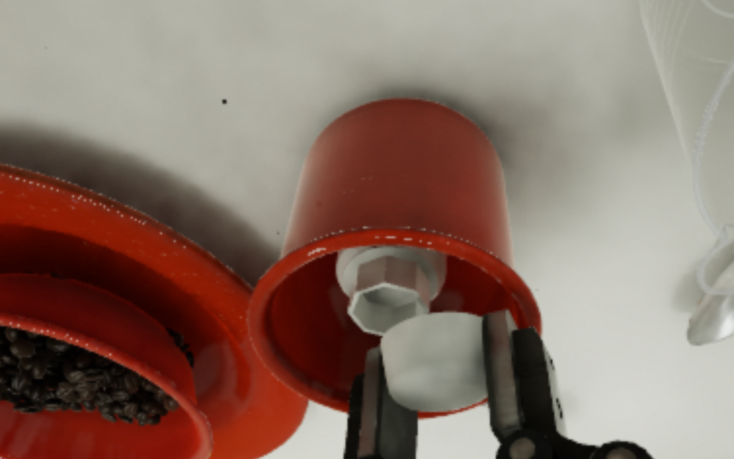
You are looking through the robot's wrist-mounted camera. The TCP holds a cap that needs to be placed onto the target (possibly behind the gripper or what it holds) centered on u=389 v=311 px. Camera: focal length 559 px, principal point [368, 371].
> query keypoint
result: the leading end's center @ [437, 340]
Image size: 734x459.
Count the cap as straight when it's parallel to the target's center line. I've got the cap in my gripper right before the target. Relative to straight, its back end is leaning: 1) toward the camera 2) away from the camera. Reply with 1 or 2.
2
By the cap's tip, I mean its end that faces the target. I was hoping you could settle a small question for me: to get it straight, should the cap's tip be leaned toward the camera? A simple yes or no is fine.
No
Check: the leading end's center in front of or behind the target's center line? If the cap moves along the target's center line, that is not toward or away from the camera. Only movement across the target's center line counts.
in front
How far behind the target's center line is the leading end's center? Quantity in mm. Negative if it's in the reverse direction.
-12
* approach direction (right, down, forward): [0.07, -0.81, 0.58]
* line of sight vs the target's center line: 48 deg
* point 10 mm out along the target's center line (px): [387, 335]
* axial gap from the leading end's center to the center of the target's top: 21 mm
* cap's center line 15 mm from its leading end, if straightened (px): [437, 384]
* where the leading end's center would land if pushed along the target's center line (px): [437, 286]
